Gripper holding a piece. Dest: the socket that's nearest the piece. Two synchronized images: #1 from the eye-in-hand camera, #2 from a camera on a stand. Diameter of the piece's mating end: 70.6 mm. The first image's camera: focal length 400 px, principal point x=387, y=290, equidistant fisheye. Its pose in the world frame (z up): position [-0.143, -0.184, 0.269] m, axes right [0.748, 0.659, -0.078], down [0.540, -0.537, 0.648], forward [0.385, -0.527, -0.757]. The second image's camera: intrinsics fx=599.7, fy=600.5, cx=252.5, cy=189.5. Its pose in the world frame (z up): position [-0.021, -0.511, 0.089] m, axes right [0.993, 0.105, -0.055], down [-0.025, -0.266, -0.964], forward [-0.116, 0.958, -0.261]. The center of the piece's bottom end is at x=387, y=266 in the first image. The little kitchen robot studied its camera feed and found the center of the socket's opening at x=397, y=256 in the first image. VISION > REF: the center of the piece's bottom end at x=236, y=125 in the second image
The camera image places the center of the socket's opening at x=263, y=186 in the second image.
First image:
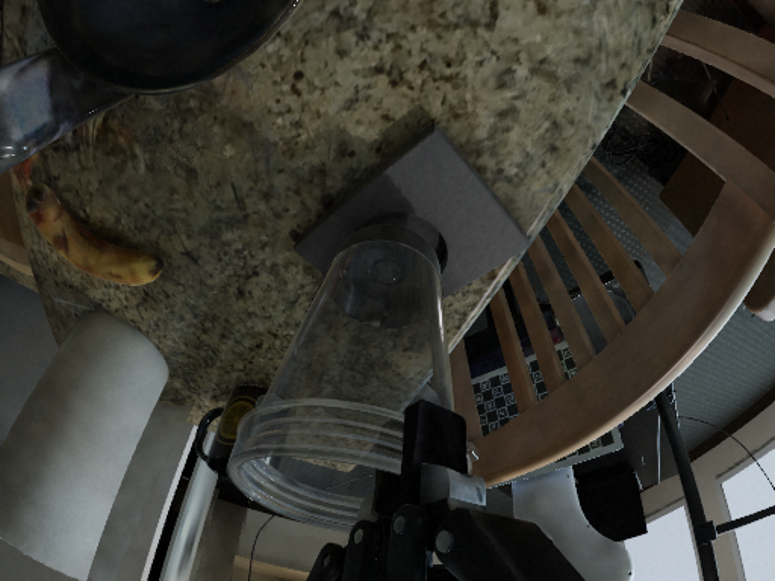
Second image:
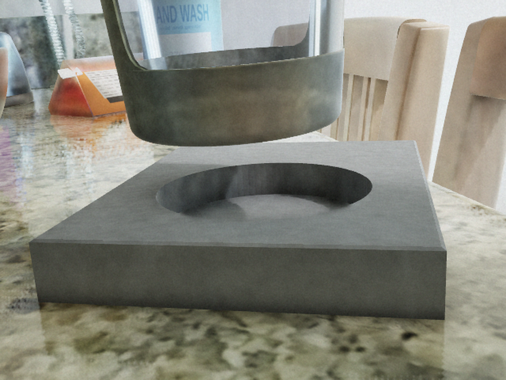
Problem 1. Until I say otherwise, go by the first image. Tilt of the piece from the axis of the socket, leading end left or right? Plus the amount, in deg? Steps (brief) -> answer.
Leading end at x=387, y=266
50 mm back along its center line: x=377, y=319
If it were straight, that would be at x=381, y=319
The difference has a component of 3.0 px left
At about 1.75 px/mm, that's 3.0 / 1.75 = 1.7 mm
Its back end leans asin(1.7 / 50) = 2° that way, so its leading end points right
=> 2 degrees right
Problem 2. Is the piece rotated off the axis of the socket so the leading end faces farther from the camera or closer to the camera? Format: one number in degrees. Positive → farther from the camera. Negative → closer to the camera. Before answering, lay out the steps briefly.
Leading end at x=387, y=266
50 mm back along its center line: x=377, y=319
If it were straight, that would be at x=381, y=319
The difference has a component of 0.6 px farther from the camera
At about 1.24 px/mm, that's 0.6 / 1.24 = 0.5 mm
Its back end leans asin(0.5 / 50) = 1° that way, so its leading end points closer to the camera
=> -1
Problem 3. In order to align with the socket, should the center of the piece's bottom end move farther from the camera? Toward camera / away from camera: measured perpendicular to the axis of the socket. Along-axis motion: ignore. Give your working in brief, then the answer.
The first image: leading end at x=387, y=266, socket at x=397, y=256
The second image: leading end at x=236, y=125, socket at x=263, y=186
Let g be the gap along the axis, d the offset away from the first image's camera, and s the offset to the right in the first image
s ≈ -5.7 mm
In the first image it looks 7.5 mm out along the axis: 0.58 g + 0.81 d + 0.01 s = 7.5
In the second image it looks 20.8 mm out along the axis: 0.97 g - 0.22 d + 0.13 s = 20.8
Solving: g = 20.9 mm, d = -5.7 mm
=> Yes
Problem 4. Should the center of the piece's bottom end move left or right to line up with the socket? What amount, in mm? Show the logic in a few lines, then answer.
Leading end at x=387, y=266, socket at x=397, y=256
Gap along the axis ≈ 21.0 mm
Pushed straight in, it lands at x=390, y=248
Its miss has a component of 8.0 px left
Scale that way ≈ 1.41 px/mm
Offset = 8.0 / 1.41 = 5.7 mm
=> 5.7 mm right
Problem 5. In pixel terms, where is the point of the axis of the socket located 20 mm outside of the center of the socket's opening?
x=395, y=273
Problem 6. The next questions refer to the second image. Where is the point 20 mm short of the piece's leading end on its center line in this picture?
x=231, y=63
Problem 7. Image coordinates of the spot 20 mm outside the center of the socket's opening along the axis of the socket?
x=260, y=127
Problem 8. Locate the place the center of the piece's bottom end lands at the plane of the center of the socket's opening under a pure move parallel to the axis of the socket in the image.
x=240, y=186
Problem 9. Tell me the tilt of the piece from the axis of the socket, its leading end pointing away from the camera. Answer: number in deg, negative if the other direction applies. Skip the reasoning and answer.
1
